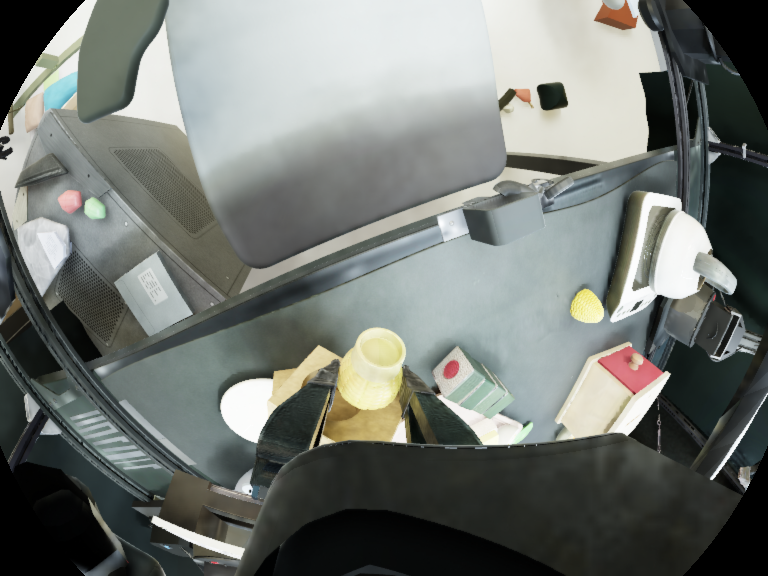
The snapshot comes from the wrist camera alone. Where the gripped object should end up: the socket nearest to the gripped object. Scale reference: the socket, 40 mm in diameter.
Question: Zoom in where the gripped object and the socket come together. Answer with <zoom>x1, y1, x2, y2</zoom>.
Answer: <zoom>240, 250, 440, 450</zoom>
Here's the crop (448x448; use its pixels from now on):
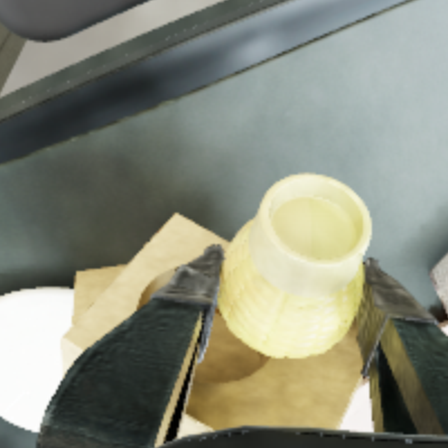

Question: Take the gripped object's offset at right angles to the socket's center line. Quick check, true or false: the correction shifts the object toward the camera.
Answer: True

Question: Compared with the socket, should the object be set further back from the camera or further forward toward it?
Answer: Further forward

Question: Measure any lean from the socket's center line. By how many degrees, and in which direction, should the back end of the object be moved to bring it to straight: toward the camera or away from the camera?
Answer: 9°, away from the camera

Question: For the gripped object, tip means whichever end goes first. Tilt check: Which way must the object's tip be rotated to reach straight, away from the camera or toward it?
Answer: The tip must be rotated 9° toward the camera.

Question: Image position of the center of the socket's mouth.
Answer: (208, 320)

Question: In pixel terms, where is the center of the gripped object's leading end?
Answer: (284, 296)

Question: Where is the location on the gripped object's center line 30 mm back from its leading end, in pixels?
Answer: (308, 238)

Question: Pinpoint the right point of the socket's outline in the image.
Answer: (277, 344)

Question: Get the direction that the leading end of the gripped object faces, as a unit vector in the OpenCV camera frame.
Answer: [-0.23, 0.72, 0.66]

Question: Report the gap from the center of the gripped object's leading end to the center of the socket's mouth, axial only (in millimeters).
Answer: 11.0 mm

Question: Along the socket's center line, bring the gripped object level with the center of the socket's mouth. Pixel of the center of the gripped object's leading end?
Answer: (275, 318)

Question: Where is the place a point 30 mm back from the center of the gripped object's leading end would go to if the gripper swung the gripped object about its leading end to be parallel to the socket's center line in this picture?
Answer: (314, 225)
